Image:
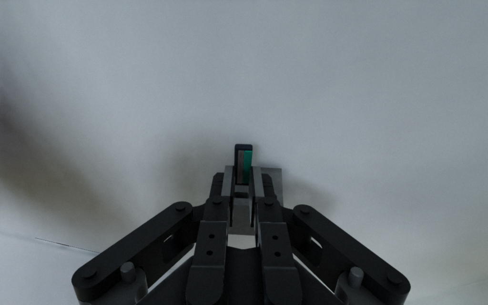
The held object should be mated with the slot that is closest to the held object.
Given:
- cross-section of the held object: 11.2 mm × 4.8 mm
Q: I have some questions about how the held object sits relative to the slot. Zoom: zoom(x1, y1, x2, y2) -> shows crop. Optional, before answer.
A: zoom(180, 100, 280, 200)
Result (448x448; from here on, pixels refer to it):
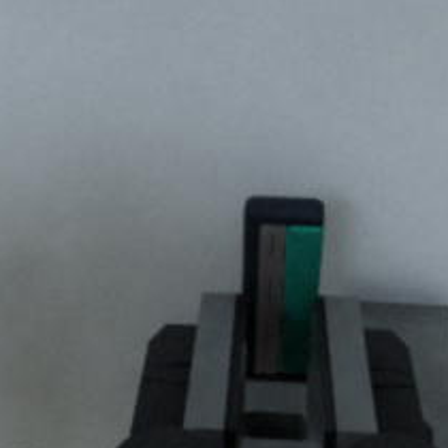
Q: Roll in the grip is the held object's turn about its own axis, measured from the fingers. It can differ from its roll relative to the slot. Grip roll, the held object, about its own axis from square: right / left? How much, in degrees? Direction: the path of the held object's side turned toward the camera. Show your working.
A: Across its leading end, its midline runs from [240, 369] to [310, 372]
Square in the fingers, that would run from [240, 370] to [310, 372]
So it's rolled about 1° left
Answer: Left, 1°
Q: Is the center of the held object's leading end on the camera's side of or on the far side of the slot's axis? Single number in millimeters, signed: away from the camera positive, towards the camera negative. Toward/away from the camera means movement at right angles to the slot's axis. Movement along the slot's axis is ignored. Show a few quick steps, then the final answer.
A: Leading end at [275, 371], slot at [273, 425]
Gap along the axis ≈ 21.4 mm
Pushed straight in, it lands at [273, 445]
Its miss has a component of 20.1 px towards the camera
Scale that way ≈ 4.86 px/mm
Offset = 20.1 / 4.86 = 4.1 mm
Answer: -4.1
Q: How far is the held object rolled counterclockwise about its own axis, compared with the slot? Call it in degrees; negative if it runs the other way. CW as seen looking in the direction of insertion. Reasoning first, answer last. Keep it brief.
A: Across its leading end, its midline runs from [240, 369] to [310, 372]
Matched to the slot, that would run from [240, 368] to [310, 373]
So it's rolled about 1° counterclockwise
Answer: 1
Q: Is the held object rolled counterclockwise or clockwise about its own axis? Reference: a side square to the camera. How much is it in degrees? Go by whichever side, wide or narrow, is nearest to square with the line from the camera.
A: Counterclockwise, 1°
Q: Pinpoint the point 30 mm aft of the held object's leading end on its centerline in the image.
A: [282, 246]
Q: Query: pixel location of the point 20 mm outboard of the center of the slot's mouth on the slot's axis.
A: [274, 355]
